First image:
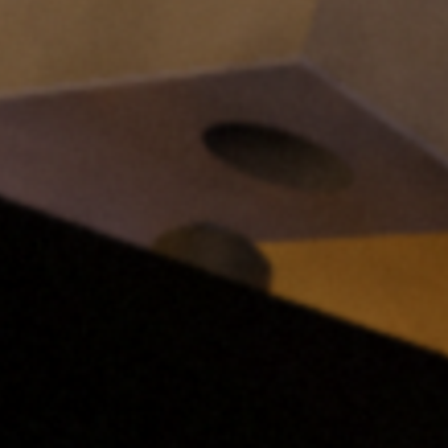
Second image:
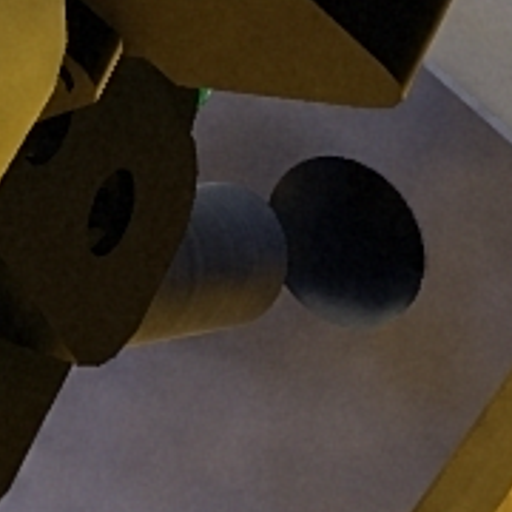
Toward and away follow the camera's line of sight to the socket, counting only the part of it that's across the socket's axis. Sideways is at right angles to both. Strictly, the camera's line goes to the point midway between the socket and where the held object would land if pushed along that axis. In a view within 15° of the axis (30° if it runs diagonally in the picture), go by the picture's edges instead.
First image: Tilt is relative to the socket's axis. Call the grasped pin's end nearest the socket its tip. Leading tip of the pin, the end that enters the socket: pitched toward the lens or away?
Away
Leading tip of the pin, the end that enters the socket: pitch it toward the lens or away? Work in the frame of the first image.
Toward the lens
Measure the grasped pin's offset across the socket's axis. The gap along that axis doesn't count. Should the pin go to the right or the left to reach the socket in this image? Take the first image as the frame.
The right
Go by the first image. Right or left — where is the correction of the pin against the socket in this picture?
Right
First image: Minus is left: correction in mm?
3 mm
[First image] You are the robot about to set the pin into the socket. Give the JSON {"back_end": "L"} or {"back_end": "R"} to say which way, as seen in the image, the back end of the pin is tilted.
{"back_end": "R"}
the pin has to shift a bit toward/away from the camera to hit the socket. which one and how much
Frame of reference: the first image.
away, 3 mm
